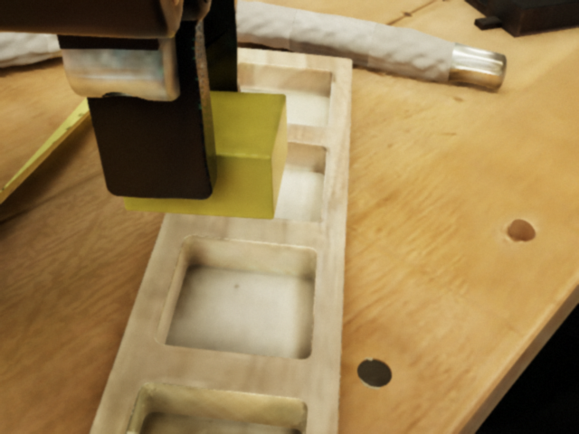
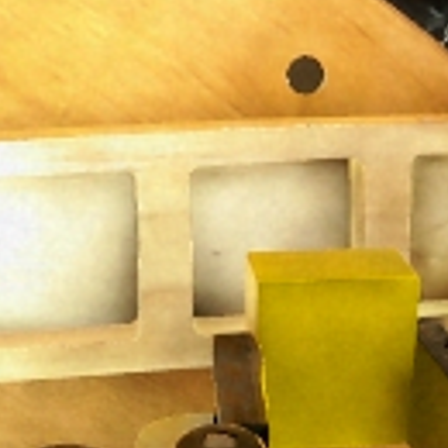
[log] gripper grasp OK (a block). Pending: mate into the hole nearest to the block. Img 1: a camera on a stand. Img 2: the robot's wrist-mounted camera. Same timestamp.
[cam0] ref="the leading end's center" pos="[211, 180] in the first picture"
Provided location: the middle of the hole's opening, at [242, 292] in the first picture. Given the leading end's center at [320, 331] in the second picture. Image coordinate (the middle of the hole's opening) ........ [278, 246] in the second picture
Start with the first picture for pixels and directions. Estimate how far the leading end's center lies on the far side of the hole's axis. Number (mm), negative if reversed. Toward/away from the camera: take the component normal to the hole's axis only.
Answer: 1.7
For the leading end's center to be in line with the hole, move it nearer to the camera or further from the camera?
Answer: nearer
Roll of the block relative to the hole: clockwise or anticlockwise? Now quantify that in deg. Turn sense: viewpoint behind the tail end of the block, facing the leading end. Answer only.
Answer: clockwise, 1 degree
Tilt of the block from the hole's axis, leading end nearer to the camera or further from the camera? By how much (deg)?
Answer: nearer, 5 degrees
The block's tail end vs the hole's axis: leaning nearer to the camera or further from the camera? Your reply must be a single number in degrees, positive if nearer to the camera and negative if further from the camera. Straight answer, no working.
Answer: -5
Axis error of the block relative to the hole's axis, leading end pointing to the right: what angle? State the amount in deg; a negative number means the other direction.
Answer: 3
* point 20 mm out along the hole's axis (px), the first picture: [244, 236]
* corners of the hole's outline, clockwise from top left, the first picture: [184, 234], [318, 248], [310, 361], [152, 343]
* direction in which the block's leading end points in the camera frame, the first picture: [-0.01, 0.80, 0.59]
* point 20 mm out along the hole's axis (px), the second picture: [301, 268]
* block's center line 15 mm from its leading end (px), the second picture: [336, 364]
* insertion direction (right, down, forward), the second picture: [-0.12, -0.25, 0.96]
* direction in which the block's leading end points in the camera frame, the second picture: [-0.04, -0.32, 0.95]
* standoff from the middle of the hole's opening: 36.1 mm
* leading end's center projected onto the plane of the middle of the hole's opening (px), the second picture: [277, 282]
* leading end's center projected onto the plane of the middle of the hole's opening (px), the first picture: [212, 287]
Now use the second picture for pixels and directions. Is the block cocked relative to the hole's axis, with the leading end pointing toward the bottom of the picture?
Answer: no
